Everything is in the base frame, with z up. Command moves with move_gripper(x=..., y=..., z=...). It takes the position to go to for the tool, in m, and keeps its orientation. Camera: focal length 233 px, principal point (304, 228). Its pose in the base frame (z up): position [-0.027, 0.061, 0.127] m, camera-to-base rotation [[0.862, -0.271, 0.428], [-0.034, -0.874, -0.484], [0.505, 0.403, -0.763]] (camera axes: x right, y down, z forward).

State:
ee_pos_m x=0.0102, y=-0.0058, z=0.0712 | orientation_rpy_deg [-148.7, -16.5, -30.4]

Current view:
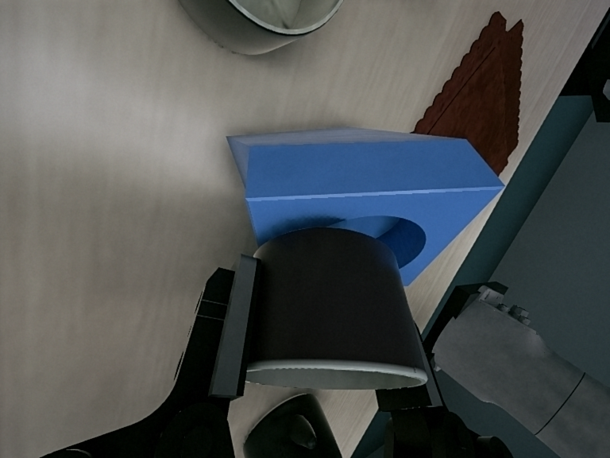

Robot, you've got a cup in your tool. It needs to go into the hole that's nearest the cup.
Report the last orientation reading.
[-148.7, -16.5, -30.4]

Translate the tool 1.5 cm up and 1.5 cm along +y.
move_gripper(x=0.0102, y=0.0092, z=0.0862)

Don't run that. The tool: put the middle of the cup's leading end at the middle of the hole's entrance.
move_gripper(x=0.0304, y=-0.0105, z=0.0697)
